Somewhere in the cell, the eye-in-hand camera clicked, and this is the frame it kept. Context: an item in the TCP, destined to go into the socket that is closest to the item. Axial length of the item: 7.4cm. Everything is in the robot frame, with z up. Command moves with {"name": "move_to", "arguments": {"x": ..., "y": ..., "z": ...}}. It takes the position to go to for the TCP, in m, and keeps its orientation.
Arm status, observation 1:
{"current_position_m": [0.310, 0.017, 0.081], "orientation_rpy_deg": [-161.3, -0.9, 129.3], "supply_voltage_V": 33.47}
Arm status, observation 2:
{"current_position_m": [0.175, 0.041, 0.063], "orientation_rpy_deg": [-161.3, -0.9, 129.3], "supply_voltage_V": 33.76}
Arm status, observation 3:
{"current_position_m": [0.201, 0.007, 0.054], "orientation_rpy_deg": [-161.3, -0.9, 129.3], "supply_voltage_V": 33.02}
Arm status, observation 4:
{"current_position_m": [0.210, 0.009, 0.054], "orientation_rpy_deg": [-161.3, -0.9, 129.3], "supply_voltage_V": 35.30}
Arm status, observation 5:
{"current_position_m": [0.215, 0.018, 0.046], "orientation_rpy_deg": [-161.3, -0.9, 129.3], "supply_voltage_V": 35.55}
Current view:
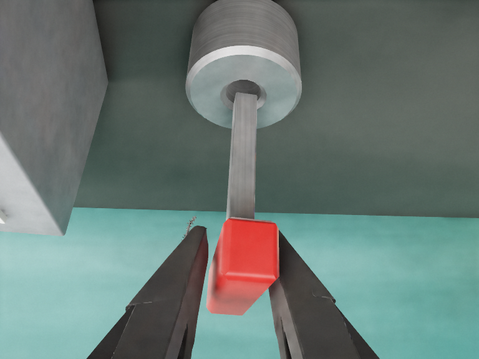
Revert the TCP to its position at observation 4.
{"name": "move_to", "arguments": {"x": 0.210, "y": 0.009, "z": 0.054}}
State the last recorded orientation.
[-161.3, -0.9, 129.3]
